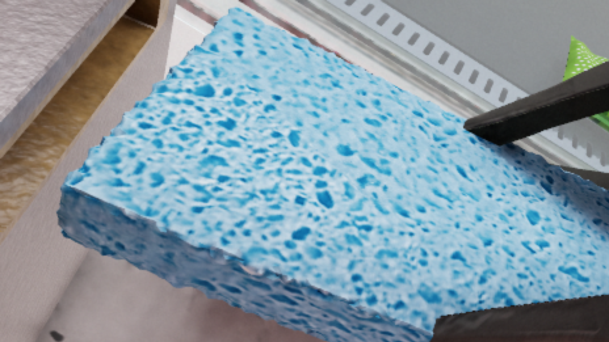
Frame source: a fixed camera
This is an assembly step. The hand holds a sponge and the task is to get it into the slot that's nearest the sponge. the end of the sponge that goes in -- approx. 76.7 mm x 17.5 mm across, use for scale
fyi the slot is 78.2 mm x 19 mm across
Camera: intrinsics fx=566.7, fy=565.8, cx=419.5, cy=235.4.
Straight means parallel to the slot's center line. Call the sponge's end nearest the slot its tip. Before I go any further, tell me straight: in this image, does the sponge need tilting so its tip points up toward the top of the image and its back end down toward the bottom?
No
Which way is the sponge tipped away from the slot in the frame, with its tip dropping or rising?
rising
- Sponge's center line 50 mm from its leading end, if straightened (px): (364, 179)
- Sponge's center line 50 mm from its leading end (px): (361, 192)
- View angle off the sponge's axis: 73°
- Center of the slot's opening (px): (96, 79)
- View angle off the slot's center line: 75°
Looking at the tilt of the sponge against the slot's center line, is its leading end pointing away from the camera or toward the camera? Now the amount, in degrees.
Away, 6°
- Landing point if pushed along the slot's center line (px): (97, 77)
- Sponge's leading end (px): (156, 100)
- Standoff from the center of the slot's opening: 12.4 mm
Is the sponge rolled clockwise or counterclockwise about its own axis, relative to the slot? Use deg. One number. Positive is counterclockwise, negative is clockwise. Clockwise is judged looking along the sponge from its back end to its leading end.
0
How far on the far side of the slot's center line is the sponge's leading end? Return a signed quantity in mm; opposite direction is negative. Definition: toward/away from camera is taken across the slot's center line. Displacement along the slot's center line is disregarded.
+0.3
